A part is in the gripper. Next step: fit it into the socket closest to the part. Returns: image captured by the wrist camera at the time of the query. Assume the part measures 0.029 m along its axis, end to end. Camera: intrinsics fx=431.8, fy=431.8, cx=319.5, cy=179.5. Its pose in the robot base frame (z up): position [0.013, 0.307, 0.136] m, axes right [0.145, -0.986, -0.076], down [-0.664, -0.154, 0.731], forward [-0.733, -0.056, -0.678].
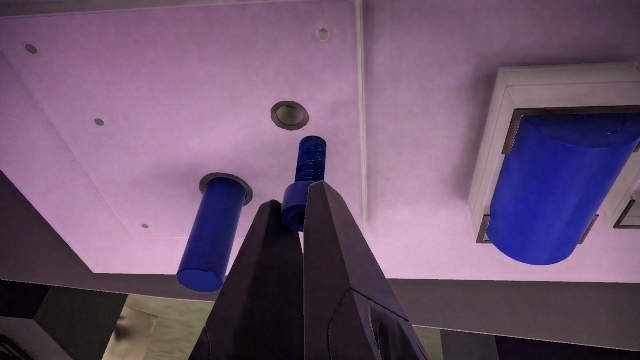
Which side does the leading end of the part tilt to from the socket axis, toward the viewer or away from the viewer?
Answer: Toward

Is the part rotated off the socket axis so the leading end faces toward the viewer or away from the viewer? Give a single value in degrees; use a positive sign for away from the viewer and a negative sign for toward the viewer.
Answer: -2
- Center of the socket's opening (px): (289, 116)

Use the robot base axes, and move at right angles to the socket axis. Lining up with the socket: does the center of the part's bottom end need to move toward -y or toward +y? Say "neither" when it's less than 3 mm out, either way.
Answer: +y
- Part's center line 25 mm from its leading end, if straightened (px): (304, 207)

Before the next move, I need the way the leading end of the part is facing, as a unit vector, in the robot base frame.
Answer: [0.03, 0.01, -1.00]
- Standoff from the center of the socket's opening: 16 mm

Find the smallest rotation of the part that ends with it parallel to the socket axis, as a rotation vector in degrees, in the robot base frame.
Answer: [0, 2, 0]
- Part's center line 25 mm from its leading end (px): (305, 209)
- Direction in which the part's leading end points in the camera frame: [0.07, -0.75, 0.66]

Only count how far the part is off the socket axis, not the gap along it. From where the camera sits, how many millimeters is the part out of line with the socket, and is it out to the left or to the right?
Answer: 9 mm, to the right

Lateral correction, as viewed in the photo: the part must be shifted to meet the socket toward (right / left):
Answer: Left
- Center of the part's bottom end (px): (313, 144)

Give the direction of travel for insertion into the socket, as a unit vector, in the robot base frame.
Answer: [0.00, 0.00, -1.00]
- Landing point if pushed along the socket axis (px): (317, 111)

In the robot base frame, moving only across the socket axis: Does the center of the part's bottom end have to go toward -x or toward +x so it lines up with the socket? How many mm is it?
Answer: -x, 4 mm

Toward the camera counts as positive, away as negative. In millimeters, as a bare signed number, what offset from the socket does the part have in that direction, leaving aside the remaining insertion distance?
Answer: 4

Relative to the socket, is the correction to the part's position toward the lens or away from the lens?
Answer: Away from the lens
